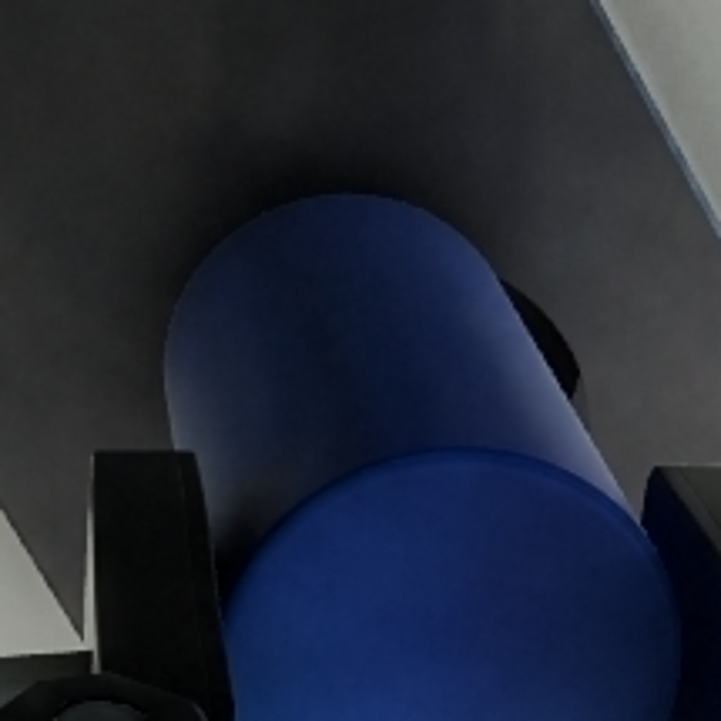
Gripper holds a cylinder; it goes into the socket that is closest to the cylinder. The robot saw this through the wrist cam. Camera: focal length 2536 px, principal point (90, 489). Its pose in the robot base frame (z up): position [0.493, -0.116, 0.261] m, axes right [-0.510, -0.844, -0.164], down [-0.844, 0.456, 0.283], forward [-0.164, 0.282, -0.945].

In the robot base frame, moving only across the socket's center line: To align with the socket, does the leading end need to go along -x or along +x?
-x

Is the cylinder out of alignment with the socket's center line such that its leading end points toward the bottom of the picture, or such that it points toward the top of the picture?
Up

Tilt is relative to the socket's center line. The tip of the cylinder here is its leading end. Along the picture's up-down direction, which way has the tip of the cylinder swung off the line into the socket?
Upward

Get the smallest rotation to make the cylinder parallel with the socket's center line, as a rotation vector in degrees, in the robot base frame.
[-6, 10, 0]

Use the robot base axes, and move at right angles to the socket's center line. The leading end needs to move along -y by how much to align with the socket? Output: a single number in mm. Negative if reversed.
1.8

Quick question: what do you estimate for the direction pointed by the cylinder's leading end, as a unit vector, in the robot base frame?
[0.18, 0.11, -0.98]

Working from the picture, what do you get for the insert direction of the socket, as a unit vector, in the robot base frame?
[0.00, 0.00, -1.00]

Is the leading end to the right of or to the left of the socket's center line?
Left

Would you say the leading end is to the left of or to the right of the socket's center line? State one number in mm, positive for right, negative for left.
-6.0

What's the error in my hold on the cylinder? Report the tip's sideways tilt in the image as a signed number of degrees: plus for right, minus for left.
-11°

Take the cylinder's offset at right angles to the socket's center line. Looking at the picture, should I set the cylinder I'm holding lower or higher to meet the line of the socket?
lower

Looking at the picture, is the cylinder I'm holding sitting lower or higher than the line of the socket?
higher
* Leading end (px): (339, 362)
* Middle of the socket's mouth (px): (409, 430)
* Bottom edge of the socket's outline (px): (403, 598)
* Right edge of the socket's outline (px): (590, 437)
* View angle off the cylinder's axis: 20°
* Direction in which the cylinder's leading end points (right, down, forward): [-0.02, -0.38, 0.93]
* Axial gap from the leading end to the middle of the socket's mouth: 3.1 mm
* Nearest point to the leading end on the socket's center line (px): (408, 439)
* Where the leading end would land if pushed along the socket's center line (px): (341, 354)
